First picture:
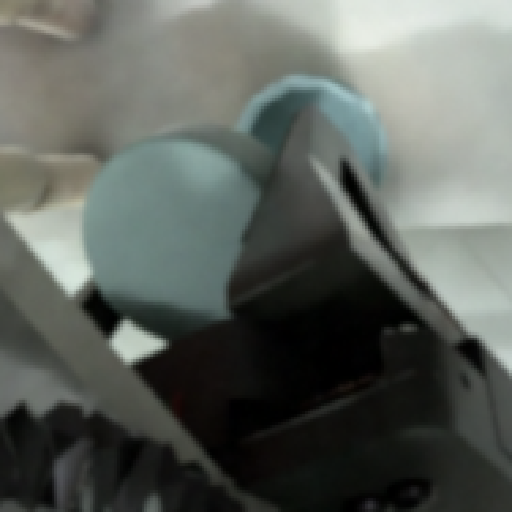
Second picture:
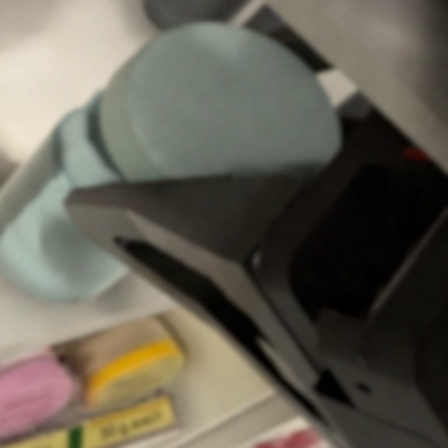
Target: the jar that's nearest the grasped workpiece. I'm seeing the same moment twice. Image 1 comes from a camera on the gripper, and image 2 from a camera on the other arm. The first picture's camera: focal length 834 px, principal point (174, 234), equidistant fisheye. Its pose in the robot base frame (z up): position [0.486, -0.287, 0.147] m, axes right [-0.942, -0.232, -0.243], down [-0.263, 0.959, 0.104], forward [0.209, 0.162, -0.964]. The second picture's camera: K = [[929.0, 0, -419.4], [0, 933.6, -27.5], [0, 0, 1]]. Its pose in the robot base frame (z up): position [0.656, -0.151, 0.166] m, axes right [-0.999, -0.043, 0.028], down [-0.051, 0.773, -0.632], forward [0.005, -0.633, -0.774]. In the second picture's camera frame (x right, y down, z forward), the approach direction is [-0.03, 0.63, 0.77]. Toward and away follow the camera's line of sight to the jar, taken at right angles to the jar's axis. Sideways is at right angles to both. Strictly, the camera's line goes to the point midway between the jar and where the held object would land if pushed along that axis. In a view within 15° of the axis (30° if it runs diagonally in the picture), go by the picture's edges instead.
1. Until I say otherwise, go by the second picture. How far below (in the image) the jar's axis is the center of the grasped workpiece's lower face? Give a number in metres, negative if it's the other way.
0.0056
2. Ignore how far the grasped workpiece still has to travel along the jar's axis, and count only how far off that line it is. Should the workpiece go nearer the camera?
No
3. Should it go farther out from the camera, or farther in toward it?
Farther out from the camera, 20.8 mm.
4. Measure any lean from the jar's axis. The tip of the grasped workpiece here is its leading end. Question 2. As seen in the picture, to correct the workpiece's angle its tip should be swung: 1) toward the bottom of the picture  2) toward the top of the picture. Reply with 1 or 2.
1
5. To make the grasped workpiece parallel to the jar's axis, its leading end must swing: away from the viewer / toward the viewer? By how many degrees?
toward, 14°
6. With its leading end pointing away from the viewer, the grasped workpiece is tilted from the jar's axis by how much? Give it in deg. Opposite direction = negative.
14
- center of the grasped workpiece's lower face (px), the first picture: (208, 222)
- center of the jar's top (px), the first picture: (304, 152)
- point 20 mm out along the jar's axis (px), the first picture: (296, 153)
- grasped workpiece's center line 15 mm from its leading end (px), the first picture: (178, 246)
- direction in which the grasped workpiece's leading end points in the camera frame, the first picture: [0.41, -0.30, 0.86]
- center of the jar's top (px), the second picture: (149, 141)
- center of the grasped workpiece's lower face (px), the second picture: (196, 132)
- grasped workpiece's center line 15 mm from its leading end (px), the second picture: (230, 113)
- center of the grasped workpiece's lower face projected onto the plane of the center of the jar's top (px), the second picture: (124, 199)
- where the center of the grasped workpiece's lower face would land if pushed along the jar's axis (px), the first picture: (237, 210)
